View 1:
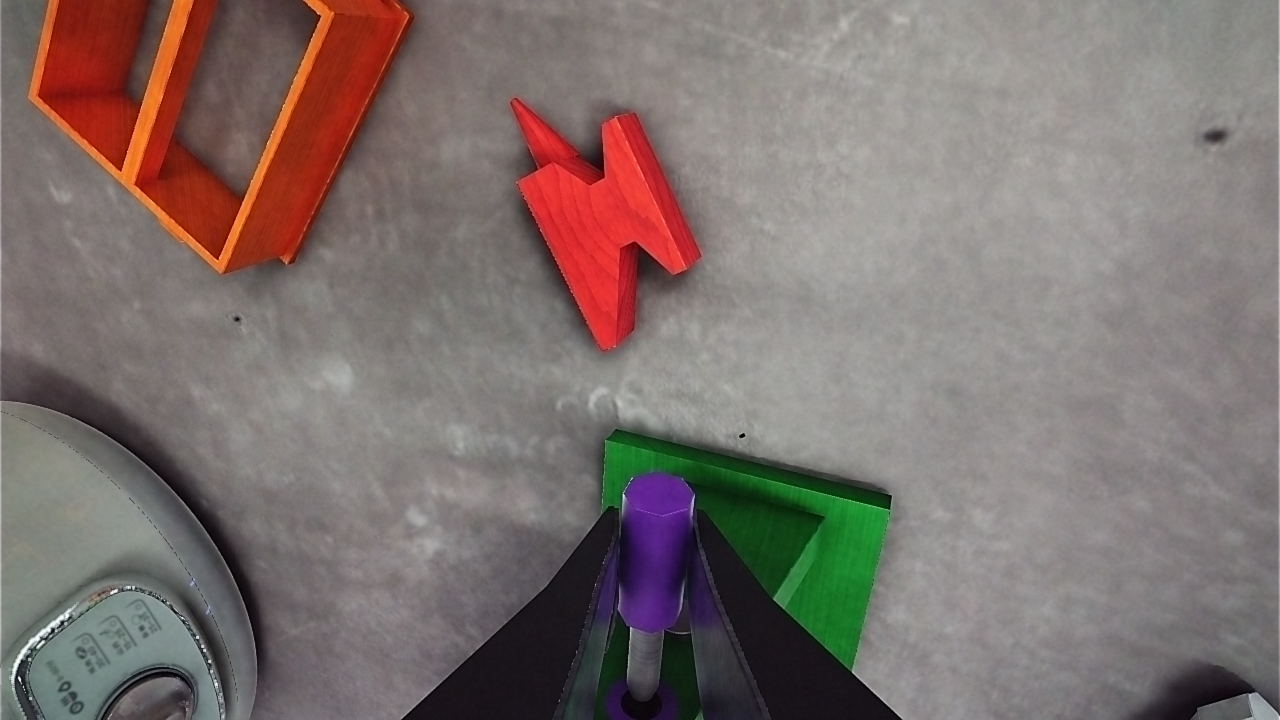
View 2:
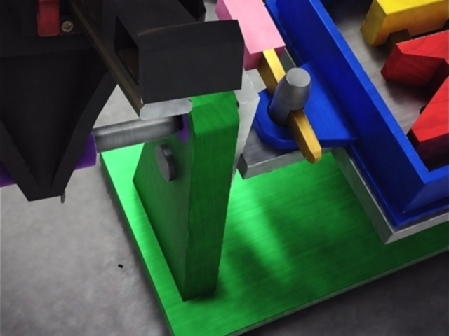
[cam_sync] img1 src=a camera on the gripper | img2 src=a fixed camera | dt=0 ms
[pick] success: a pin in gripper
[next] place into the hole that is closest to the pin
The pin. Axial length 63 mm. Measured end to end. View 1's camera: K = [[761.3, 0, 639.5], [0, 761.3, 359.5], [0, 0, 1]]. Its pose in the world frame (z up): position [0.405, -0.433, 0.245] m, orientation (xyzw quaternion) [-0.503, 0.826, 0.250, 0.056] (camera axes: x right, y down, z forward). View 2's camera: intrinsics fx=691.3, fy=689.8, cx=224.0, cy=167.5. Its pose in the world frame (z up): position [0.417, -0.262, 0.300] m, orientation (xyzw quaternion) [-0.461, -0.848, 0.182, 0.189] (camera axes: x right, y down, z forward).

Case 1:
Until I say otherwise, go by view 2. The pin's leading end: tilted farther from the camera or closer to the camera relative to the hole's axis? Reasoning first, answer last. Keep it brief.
If it were straight, the pin would be seen about 74° from end-on
It's seen about 70° from end-on
Its rear end leans 74 - 70 = 4° closer to the camera, so its leading end points farther from the camera
Final answer: farther

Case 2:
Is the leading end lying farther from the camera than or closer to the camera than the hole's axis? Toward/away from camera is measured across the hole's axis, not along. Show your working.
View 2: leading end at [175, 123], hole at [177, 115]
View 1: leading end at [641, 692], hole at [641, 703]
Let g be the gap along the axis, d the offset away from view 2's camera, and s the offset downward in view 2
s ≈ 2.1 mm
In view 2 it looks 1.3 mm out along the axis: 0.96 g + 0.28 d = 1.3
In view 1 it looks -0.1 mm across the axis (right is positive): 0.72 d - 0.7 s = -0.1
Solving: g = 0.8 mm, d = 1.9 mm
Final answer: farther

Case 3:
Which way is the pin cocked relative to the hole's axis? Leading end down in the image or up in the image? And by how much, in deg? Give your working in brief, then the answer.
Leading end at [175, 123]
20 mm back along its center line: [117, 135]
If it were straight, that would be at [117, 141]
The difference has a component of 5.1 px up in the image
At about 3.16 px/mm, that's 5.1 / 3.16 = 1.6 mm
Its rear end leans asin(1.6 / 20) = 5° that way, so its leading end points down in the image
Final answer: down, 5 degrees

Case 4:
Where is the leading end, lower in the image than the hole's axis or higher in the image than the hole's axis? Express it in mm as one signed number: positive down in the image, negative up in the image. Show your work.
Leading end at [175, 123], hole at [177, 115]
Gap along the axis ≈ 0.8 mm
Pushed straight in, it lands at [178, 122]
Its miss has a component of 6.4 px down in the image
Scale that way ≈ 3.07 px/mm
Offset = 6.4 / 3.07 = 2.1 mm
Final answer: 2.1
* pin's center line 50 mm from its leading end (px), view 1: [655, 539]
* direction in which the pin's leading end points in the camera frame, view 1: [-0.06, 0.87, 0.48]
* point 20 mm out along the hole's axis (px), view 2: [119, 133]
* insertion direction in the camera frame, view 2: [0.90, -0.31, 0.32]
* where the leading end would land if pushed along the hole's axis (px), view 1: [641, 694]
